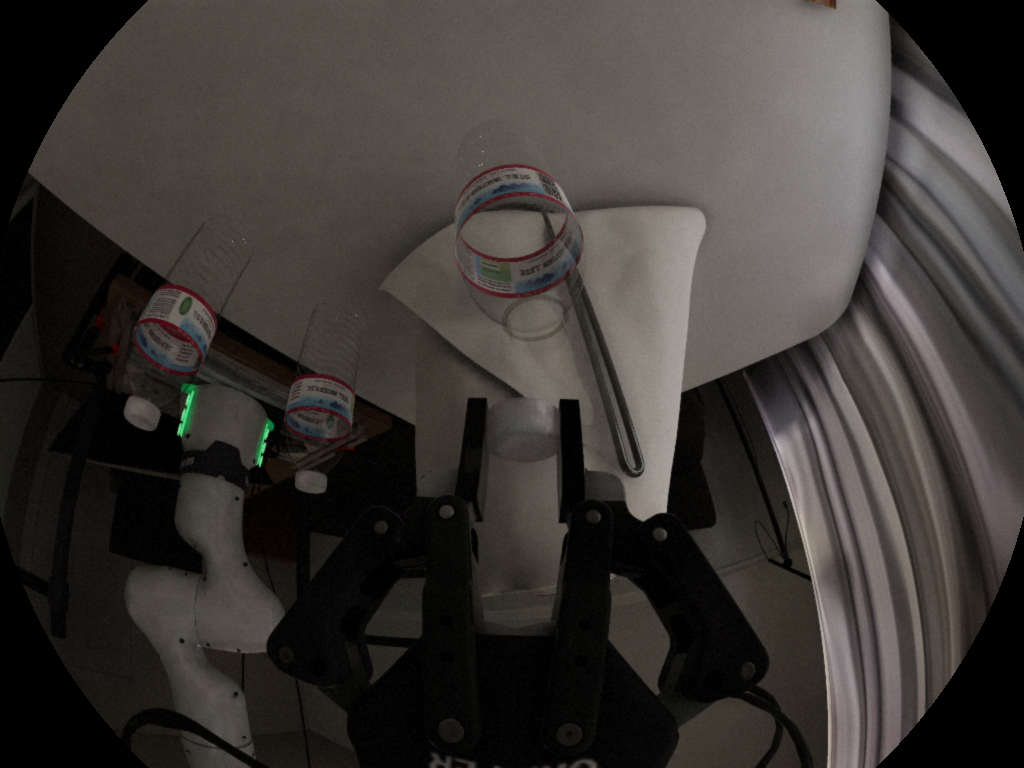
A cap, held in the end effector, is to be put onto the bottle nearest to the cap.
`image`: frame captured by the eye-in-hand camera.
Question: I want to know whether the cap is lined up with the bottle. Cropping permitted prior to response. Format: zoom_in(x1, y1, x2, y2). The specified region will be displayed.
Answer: zoom_in(400, 270, 580, 450)
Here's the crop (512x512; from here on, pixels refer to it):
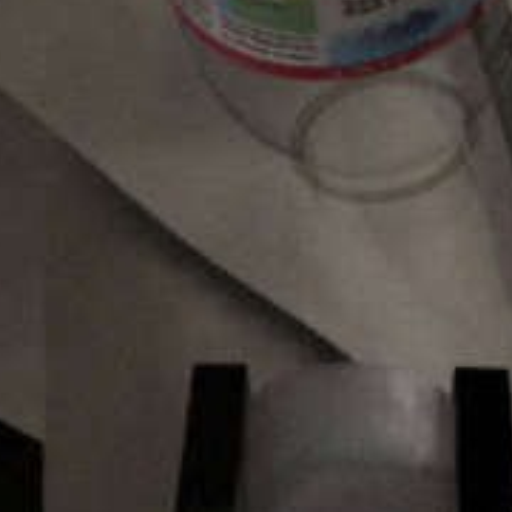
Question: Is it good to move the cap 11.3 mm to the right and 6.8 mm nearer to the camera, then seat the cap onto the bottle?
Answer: Not yet. Swing the cap's rear end 8 deg to the right and 6 deg further from the camera, pivoting on its leading end. Then make that move, and push it straight on.
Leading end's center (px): (351, 423)
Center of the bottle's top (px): (397, 197)
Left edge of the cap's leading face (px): (243, 430)
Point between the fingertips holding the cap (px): (353, 417)
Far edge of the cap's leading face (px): (362, 477)
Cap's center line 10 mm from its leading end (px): (350, 492)
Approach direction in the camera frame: [-0.12, -0.84, 0.53]
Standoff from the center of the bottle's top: 29.6 mm
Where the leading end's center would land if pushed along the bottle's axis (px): (323, 240)
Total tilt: 10 deg
